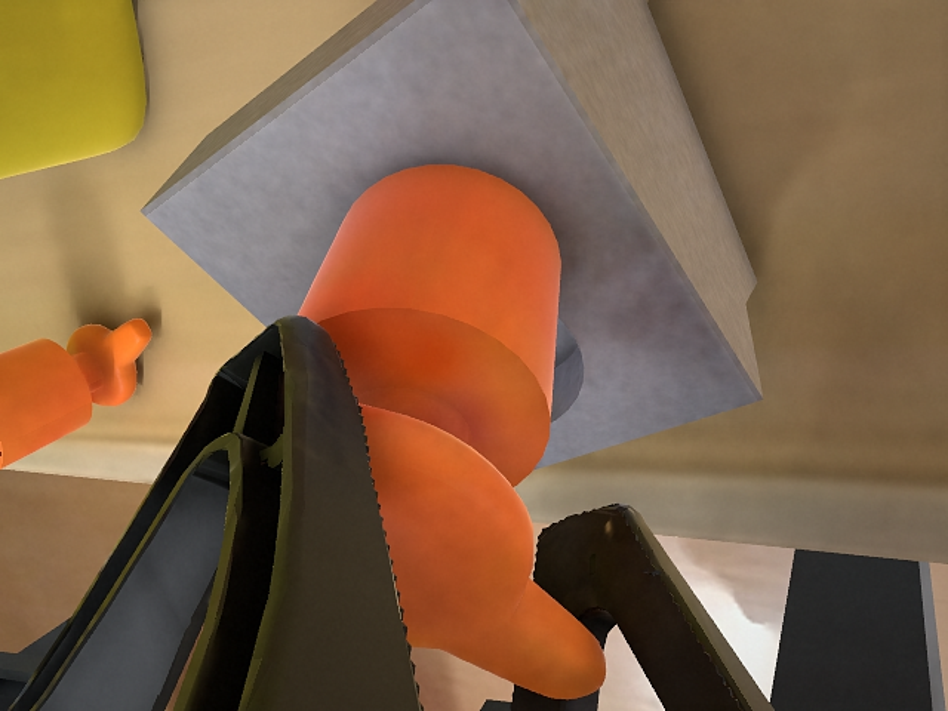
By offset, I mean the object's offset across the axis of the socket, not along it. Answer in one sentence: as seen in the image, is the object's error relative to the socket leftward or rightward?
Its error is leftward.
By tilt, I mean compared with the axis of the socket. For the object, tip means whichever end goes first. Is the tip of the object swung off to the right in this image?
No.
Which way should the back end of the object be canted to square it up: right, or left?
It should be canted left.
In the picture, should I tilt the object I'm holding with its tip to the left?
No
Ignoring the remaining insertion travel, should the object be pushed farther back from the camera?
Yes.
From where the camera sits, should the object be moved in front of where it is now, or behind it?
behind
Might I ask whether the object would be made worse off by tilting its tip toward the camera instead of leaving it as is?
No
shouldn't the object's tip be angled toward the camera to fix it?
yes
